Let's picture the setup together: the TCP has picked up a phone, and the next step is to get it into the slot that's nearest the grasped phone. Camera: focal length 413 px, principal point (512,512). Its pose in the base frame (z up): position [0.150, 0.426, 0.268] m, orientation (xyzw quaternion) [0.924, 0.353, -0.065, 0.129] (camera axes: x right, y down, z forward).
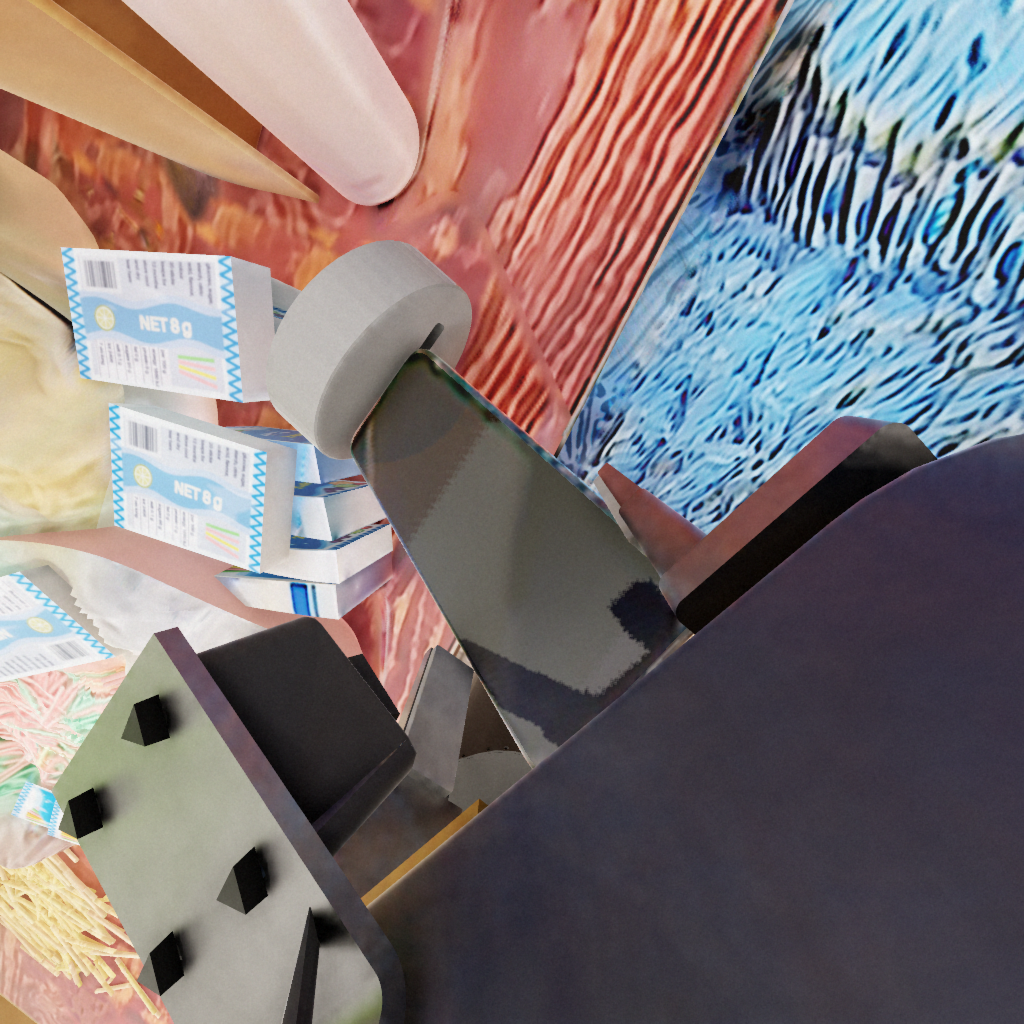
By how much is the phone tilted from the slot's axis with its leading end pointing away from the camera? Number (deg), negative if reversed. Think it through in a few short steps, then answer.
If it were straight, the phone would be seen about 66° from end-on
It's seen about 42° from end-on
Its rear end leans 66 - 42 = 24° closer to the camera, so its leading end points farther from the camera
Final answer: 24
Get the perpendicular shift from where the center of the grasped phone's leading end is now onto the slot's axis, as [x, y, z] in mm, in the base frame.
[0.0, 9.8, -7.5]
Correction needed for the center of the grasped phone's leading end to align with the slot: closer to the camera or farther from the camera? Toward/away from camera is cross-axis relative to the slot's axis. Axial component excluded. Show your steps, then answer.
Leading end at (385,398), slot at (401,381)
Gap along the axis ≈ 1.6 mm
Pushed straight in, it lands at (383,396)
Its miss has a component of 4.3 px closer to the camera
Scale that way ≈ 0.9 px/mm
Offset = 4.3 / 0.9 = 4.8 mm
Final answer: farther
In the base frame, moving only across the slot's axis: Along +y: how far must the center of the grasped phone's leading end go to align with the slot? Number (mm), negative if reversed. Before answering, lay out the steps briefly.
Move down in the image ≈ -11.4 mm, along [0.00, -0.97, 0.26]
Move farther from the camera ≈ 4.7 mm, along [0.00, -0.26, -0.97]
y: -11.4 × -0.97 + 4.7 × -0.26 = 9.8 mm
Final answer: 9.8
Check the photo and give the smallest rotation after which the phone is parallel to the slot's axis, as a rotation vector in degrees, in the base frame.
[0, 25, -1]
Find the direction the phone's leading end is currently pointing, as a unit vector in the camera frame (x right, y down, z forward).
[-0.59, -0.68, 0.43]
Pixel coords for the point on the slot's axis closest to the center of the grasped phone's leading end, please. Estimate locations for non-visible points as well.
(404,383)
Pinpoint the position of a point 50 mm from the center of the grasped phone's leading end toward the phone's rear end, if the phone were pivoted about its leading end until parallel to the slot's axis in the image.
(461,467)
